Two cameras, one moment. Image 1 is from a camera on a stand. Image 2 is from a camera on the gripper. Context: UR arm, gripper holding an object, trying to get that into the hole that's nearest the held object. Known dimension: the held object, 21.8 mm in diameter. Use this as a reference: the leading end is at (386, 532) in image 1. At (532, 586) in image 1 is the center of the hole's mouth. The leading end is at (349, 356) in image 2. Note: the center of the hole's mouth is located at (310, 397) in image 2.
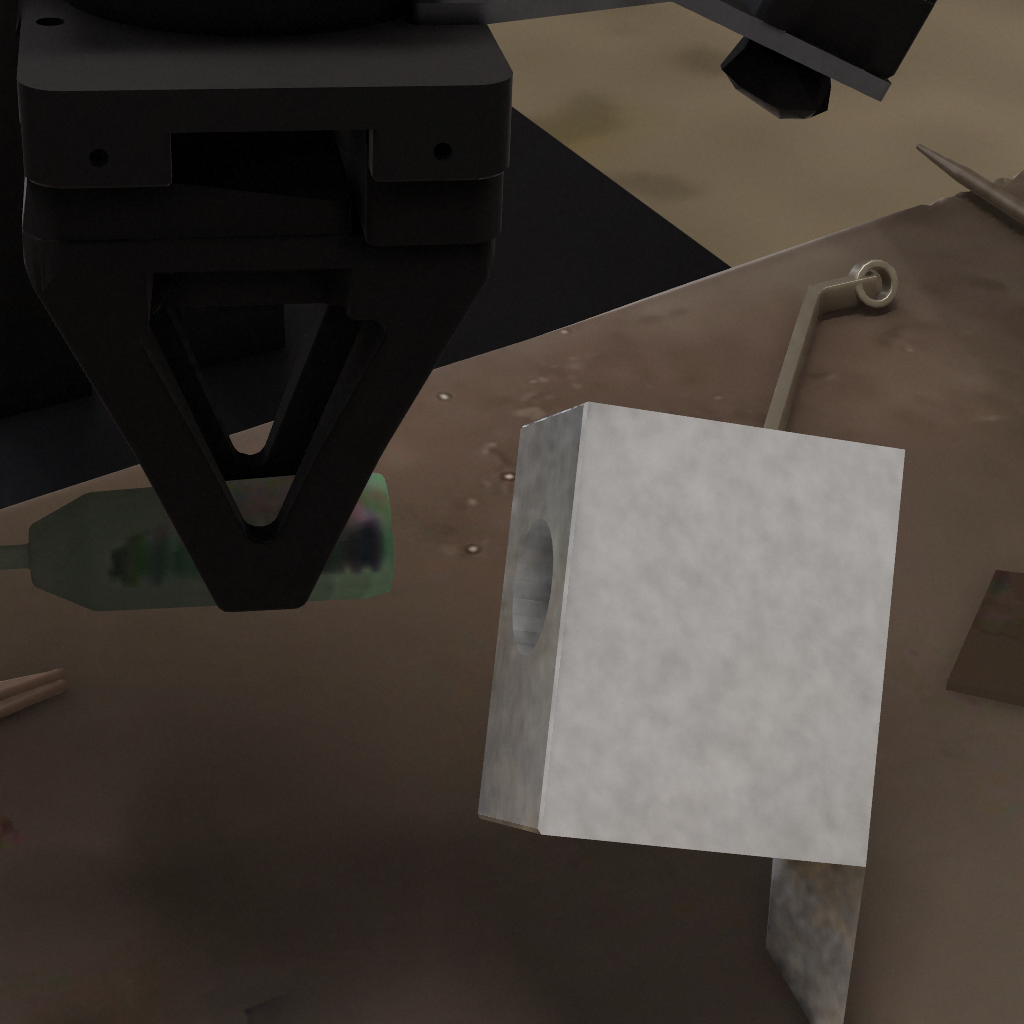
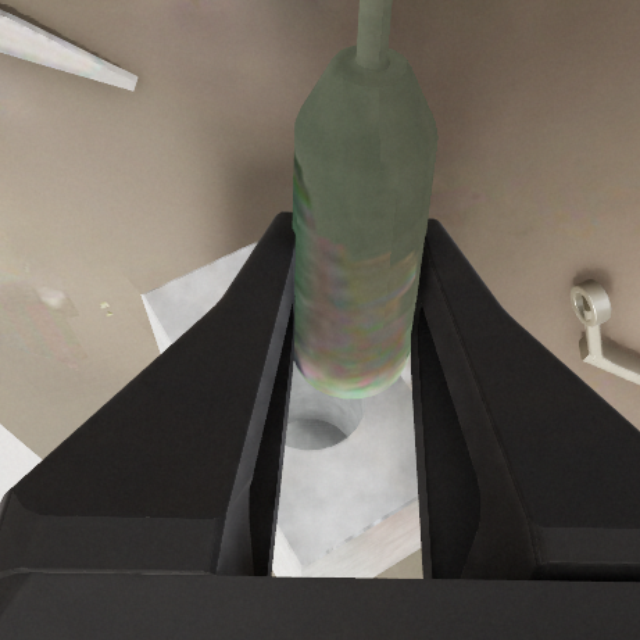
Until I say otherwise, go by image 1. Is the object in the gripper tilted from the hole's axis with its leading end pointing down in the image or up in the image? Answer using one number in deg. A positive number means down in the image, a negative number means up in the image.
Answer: -11
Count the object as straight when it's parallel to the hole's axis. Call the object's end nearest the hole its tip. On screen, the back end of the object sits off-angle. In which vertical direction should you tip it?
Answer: Up
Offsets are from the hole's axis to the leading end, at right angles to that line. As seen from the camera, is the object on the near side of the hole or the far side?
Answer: far
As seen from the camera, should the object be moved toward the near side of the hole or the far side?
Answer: near
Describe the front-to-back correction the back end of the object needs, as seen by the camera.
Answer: Leaning toward the camera
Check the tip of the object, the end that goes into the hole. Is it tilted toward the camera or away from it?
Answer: Toward the camera
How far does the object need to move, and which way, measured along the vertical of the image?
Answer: 6 mm toward the bottom
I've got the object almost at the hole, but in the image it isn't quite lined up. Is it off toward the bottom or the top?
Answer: top
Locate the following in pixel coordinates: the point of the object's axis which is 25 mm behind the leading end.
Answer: (239, 542)
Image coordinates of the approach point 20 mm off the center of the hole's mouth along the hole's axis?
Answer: (419, 572)
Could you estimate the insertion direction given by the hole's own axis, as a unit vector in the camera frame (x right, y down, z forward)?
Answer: [0.96, 0.13, 0.26]
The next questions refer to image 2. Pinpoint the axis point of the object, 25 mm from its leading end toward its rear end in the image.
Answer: (357, 257)
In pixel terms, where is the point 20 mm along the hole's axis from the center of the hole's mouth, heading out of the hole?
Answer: (311, 354)
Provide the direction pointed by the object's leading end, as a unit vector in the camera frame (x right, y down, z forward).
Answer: [-0.07, 0.65, 0.76]
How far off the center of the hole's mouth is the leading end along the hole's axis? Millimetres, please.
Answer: 25 mm
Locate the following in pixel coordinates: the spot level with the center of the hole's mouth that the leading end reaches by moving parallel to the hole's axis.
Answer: (344, 411)
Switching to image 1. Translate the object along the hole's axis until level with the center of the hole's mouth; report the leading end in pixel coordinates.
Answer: (529, 551)
